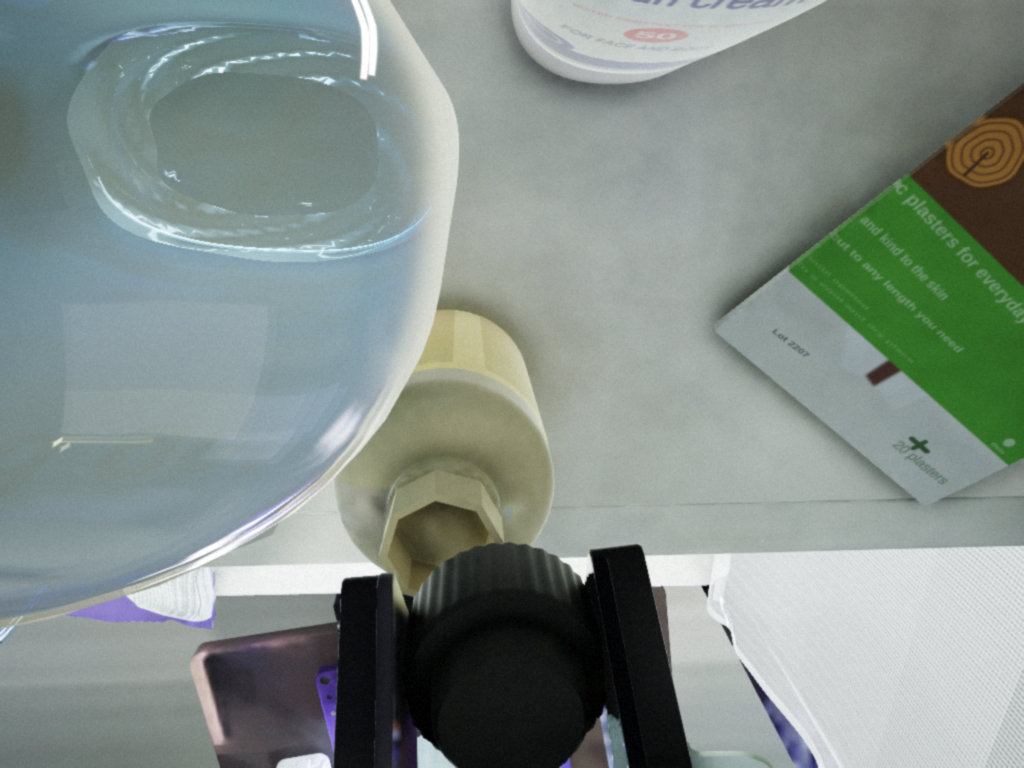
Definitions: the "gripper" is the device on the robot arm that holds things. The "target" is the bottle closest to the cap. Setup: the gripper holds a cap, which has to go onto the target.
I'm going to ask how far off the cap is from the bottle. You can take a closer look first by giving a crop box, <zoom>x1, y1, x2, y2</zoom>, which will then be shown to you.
<zoom>350, 358, 760, 768</zoom>
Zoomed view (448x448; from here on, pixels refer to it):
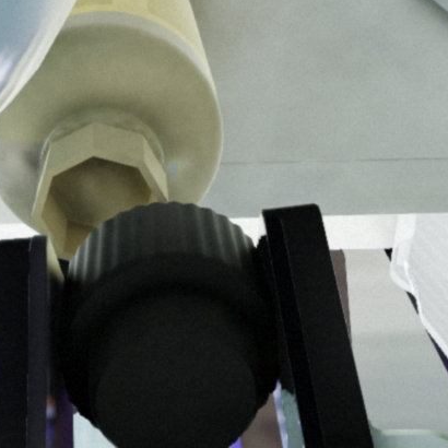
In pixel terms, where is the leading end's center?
(166, 293)
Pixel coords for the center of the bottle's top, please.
(99, 210)
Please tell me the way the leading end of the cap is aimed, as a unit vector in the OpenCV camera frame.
[-0.06, -0.26, 0.96]
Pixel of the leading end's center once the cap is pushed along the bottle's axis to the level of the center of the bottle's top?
(158, 196)
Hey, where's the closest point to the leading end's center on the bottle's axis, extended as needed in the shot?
(94, 310)
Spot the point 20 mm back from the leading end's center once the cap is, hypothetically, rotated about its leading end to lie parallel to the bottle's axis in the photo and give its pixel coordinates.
(175, 401)
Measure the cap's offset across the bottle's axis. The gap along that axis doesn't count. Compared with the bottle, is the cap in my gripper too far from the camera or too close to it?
It's too close to the camera.
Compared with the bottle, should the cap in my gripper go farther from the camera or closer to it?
It should go farther from the camera.
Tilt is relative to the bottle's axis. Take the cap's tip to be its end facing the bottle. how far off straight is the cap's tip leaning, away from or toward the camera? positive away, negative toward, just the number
+2°
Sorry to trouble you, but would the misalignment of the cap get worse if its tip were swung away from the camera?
Yes
